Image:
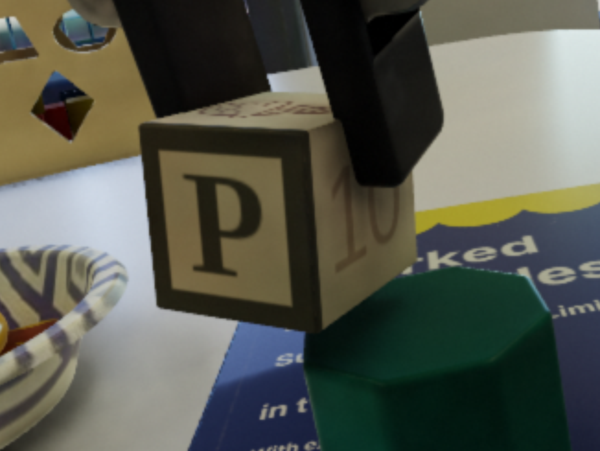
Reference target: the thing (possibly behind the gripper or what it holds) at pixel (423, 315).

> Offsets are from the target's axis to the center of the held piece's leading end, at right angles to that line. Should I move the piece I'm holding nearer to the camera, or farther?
I should move it nearer.
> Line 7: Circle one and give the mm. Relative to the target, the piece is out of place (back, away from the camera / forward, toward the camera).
Back, away from the camera, 4.7 mm
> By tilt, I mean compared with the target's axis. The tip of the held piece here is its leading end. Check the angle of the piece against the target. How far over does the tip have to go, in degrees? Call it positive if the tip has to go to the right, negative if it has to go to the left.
+7°
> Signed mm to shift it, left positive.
-19.2 mm
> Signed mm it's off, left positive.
19.2 mm
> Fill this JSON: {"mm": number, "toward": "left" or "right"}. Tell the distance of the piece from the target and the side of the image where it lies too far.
{"mm": 19.2, "toward": "left"}
